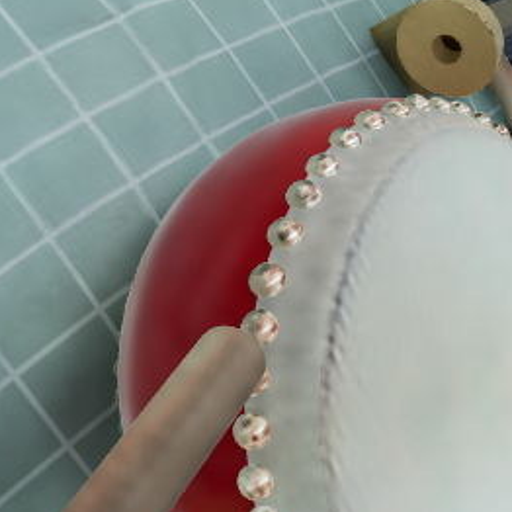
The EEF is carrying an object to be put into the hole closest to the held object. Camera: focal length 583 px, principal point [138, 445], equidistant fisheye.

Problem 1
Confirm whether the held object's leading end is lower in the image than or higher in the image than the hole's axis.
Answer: higher
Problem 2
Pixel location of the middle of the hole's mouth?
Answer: [446, 49]
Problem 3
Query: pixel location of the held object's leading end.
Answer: [241, 344]
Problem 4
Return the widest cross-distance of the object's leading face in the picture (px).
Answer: 61 px
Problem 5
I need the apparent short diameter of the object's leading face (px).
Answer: 35 px
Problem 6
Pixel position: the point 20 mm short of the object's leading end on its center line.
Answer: [191, 412]
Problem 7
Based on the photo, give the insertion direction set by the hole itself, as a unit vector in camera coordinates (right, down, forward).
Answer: [0.55, -0.73, 0.41]
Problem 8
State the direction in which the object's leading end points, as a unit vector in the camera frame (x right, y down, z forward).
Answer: [0.57, -0.74, 0.36]
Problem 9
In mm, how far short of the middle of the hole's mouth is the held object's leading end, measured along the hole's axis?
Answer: Hard to tell at this size: roughly 246 to 283 mm. A closer look would help.
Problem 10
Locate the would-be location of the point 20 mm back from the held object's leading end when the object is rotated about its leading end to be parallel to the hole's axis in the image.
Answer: [194, 410]
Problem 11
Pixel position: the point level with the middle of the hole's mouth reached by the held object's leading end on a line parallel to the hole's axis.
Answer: [453, 46]
